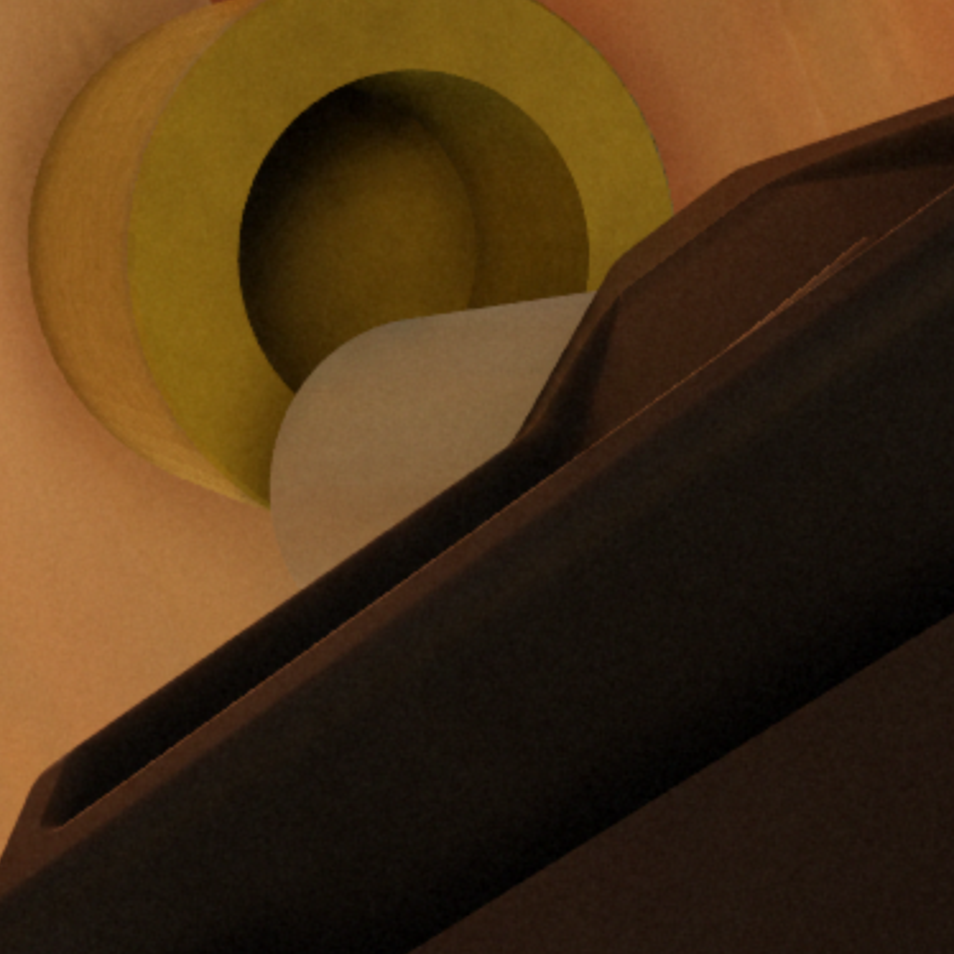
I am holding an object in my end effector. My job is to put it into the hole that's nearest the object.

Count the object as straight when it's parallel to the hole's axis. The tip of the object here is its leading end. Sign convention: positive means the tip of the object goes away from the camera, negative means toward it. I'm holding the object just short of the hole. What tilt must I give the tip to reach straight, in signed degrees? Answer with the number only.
3
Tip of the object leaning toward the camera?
Yes
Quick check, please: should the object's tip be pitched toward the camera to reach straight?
No
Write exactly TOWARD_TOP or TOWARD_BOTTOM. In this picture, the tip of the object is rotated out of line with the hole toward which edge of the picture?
TOWARD_BOTTOM
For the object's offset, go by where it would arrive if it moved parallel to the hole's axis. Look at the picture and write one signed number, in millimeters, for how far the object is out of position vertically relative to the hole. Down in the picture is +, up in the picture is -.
+19.3 mm
